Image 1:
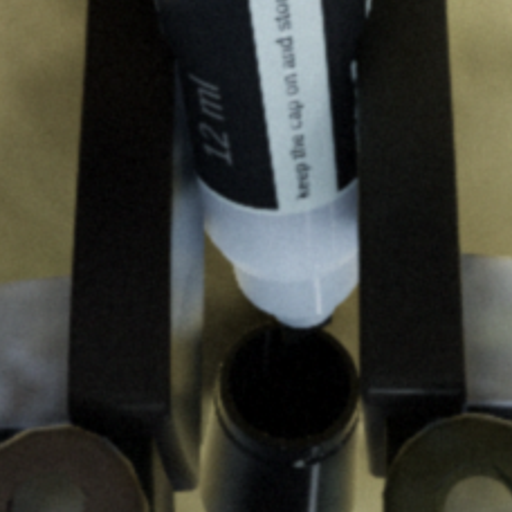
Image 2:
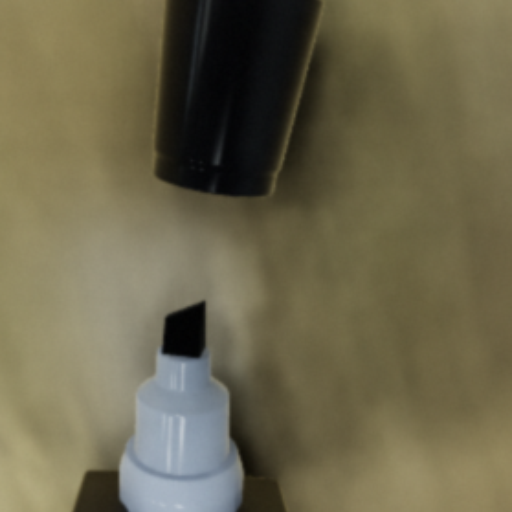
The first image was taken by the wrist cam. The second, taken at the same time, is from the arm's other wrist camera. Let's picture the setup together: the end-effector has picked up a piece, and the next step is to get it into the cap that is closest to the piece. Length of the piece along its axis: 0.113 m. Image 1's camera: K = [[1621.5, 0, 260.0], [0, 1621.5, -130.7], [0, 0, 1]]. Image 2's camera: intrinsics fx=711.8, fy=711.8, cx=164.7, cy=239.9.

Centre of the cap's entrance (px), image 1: (289, 381)
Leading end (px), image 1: (298, 336)
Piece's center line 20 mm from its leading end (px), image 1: (282, 219)
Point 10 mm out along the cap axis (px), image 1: (295, 332)
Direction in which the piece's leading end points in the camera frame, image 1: [0.09, 0.73, 0.68]
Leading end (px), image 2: (192, 301)
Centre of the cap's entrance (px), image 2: (211, 183)
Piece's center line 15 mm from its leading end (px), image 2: (189, 410)
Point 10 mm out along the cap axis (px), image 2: (198, 260)
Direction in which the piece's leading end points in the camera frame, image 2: [0.02, -0.97, -0.25]
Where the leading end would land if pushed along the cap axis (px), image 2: (211, 187)
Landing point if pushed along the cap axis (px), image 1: (290, 408)

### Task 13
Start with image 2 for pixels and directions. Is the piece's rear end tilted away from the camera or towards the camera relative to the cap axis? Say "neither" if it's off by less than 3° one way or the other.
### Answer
neither

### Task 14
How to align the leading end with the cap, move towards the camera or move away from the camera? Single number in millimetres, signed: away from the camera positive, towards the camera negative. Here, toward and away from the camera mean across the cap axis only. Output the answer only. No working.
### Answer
3

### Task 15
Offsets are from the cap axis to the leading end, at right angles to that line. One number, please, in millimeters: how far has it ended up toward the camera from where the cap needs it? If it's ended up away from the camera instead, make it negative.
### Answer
+3 mm

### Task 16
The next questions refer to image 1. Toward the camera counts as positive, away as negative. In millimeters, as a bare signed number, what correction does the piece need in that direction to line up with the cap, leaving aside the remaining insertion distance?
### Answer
-3

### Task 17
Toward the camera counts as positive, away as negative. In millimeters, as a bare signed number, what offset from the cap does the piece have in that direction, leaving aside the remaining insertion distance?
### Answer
3
